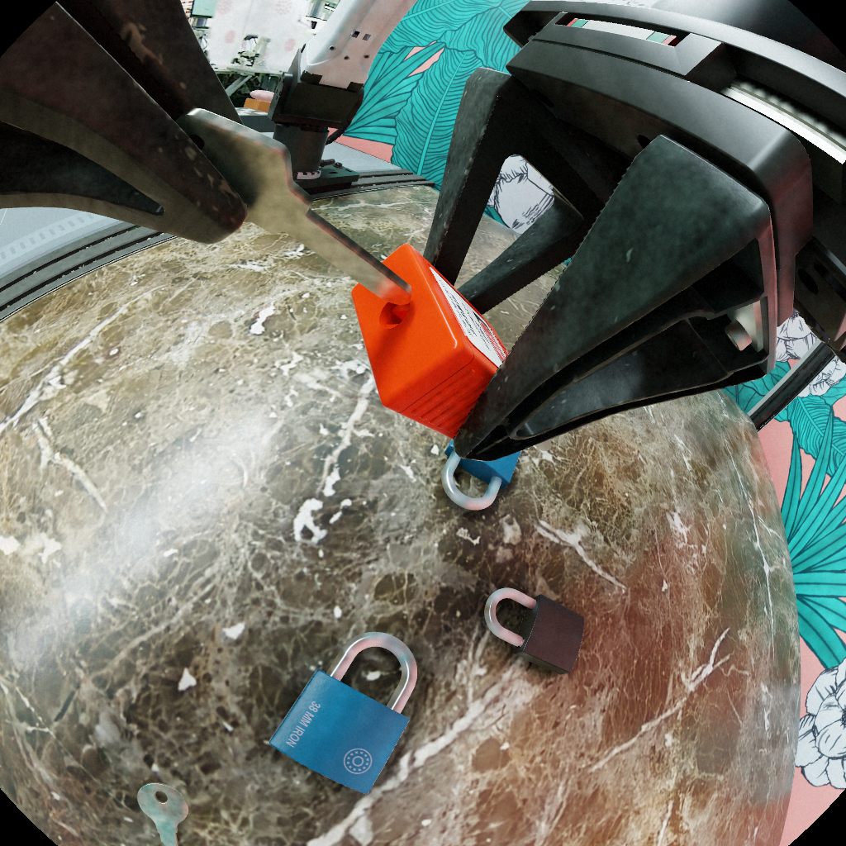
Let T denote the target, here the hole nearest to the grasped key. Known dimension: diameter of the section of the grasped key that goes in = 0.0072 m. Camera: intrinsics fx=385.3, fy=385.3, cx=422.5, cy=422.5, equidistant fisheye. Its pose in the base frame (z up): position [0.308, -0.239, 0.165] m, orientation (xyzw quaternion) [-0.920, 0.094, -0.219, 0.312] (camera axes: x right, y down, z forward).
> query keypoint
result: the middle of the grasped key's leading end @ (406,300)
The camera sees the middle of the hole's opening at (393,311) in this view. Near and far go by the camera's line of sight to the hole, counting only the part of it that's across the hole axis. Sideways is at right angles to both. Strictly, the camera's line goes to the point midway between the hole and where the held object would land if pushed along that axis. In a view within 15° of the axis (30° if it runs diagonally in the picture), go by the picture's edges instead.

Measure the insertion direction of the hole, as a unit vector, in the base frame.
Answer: [0.86, 0.00, -0.51]
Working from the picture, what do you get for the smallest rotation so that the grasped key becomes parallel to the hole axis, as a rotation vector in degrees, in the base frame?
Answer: [2, 2, 3]
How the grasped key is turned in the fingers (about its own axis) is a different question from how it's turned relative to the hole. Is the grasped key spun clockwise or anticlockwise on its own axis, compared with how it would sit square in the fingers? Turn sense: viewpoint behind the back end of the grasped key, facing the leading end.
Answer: Anticlockwise
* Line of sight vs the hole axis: 52.9°
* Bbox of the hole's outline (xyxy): [379, 295, 409, 329]
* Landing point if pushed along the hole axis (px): (409,302)
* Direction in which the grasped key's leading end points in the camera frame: [0.63, 0.32, 0.71]
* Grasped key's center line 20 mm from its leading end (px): (333,246)
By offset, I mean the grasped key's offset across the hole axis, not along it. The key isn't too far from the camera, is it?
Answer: No, it isn't.
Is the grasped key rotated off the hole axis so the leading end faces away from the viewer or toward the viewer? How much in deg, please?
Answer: 4.1° toward
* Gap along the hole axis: 1.0 mm
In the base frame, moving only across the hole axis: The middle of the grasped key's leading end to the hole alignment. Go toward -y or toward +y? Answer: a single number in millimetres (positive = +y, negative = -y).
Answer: 1.0
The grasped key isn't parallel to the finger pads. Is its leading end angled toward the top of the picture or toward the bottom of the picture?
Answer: Up
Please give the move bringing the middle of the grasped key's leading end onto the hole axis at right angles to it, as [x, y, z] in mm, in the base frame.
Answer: [-2.0, 1.0, -3.4]
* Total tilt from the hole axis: 4.2°
